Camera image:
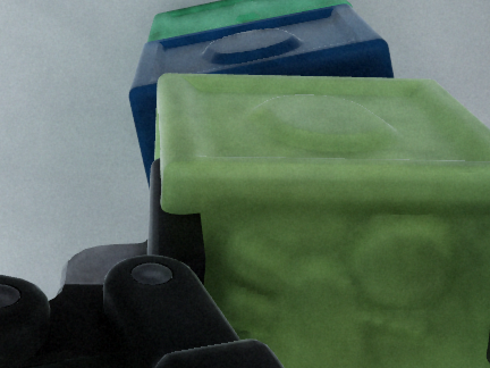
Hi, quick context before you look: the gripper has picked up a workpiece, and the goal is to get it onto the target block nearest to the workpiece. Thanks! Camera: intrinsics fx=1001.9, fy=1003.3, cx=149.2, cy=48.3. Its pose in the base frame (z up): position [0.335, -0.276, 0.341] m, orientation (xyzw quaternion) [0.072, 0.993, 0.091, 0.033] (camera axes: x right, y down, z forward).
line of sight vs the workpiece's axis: 23°
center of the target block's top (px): [280, 191]
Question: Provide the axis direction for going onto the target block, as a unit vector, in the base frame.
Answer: [0.00, 0.00, -1.00]
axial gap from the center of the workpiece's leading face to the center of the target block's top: 9 mm
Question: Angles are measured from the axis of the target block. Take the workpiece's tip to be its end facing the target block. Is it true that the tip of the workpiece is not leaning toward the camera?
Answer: No
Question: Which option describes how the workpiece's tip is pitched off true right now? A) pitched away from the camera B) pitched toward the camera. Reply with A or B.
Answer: B
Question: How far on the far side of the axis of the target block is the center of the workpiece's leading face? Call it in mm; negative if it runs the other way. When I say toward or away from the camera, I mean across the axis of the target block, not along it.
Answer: 0
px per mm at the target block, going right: 4.8
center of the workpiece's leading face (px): [288, 205]
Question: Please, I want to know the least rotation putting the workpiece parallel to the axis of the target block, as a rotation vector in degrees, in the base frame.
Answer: [3, 3, 0]
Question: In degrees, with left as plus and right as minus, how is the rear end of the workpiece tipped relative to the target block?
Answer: -3°
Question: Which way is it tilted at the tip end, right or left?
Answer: left
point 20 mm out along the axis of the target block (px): [288, 225]
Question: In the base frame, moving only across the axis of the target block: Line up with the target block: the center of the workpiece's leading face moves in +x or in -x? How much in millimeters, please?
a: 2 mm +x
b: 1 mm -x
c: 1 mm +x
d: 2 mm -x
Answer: c
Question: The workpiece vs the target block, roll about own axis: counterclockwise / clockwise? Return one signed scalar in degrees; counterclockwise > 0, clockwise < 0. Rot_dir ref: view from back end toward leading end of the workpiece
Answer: -14
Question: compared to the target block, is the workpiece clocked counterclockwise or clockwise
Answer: clockwise
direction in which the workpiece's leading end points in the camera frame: [-0.01, -0.22, 0.98]
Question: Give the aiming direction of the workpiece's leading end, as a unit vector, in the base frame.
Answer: [0.06, -0.05, -1.00]
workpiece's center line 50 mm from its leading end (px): [336, 330]
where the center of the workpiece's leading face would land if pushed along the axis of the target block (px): [285, 191]
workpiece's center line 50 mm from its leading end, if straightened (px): [316, 318]
